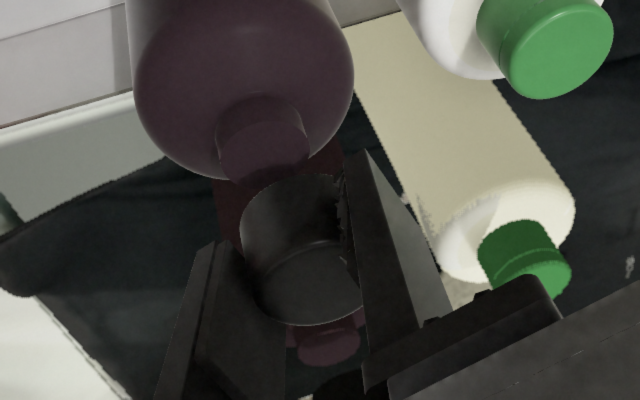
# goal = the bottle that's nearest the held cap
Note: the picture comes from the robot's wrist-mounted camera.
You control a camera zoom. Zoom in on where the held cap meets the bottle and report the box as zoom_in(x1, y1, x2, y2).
zoom_in(140, 90, 380, 330)
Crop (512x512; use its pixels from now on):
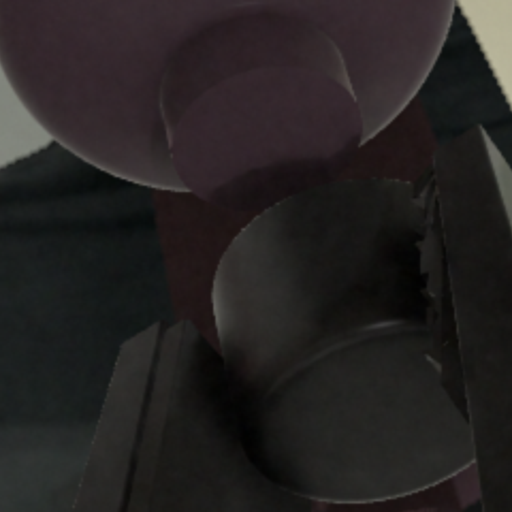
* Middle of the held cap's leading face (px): [346, 278]
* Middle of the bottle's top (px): [268, 142]
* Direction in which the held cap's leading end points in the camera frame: [-0.22, -0.68, 0.70]
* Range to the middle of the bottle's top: 19.3 cm
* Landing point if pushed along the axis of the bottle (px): [309, 156]
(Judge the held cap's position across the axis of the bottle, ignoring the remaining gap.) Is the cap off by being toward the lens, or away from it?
Away from the lens, 4.6 mm.
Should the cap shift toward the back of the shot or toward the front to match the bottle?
Toward the front
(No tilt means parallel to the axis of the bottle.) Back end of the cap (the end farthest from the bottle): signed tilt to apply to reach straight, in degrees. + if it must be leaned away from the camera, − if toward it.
2°
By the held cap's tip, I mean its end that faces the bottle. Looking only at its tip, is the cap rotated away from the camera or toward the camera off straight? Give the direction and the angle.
Away from the camera, 2°
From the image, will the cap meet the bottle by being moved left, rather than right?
Yes
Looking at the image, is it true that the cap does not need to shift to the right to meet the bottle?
Yes
